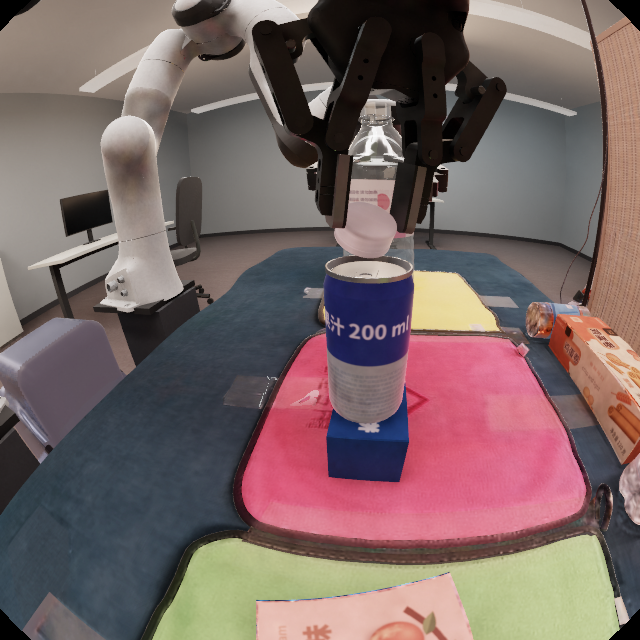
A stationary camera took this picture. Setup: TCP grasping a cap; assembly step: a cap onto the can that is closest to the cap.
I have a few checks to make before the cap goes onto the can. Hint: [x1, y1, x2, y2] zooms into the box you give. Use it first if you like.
[260, 180, 420, 340]
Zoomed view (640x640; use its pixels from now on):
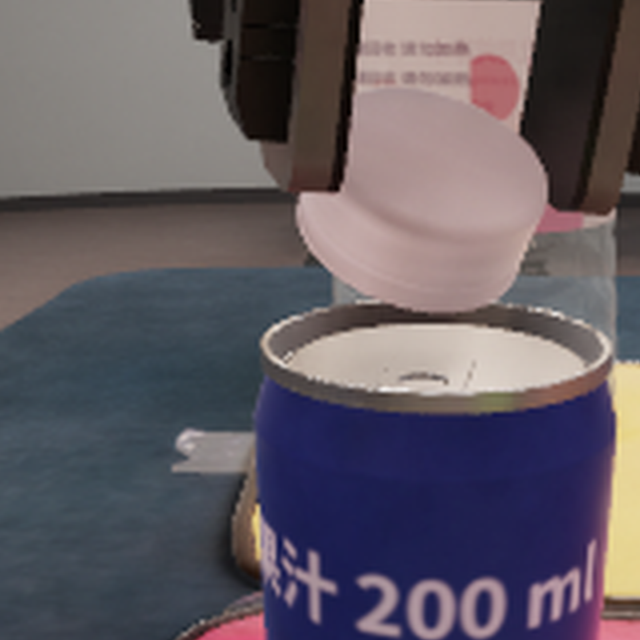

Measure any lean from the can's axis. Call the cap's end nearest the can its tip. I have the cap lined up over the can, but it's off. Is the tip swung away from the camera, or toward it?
Away from the camera.

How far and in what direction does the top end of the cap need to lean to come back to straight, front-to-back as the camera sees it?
29° away from the camera

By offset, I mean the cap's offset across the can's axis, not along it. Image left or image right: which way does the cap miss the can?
Image left

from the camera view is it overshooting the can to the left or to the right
to the left

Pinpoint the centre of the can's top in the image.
(436, 355)

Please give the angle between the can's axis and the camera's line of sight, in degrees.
74°

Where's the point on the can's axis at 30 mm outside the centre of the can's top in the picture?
(435, 150)

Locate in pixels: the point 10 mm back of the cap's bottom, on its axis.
(428, 179)

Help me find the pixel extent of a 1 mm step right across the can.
6.8

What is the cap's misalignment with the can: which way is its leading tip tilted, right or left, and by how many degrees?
Left, 16 degrees

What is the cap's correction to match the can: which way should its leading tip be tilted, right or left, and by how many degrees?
Right, 16 degrees

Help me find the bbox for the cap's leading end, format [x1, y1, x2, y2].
[296, 161, 516, 314]

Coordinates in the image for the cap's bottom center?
(408, 232)

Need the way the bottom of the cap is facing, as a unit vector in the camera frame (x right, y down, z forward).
[-0.17, 0.54, 0.82]

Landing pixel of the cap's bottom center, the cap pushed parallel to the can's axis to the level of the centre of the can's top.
(409, 353)
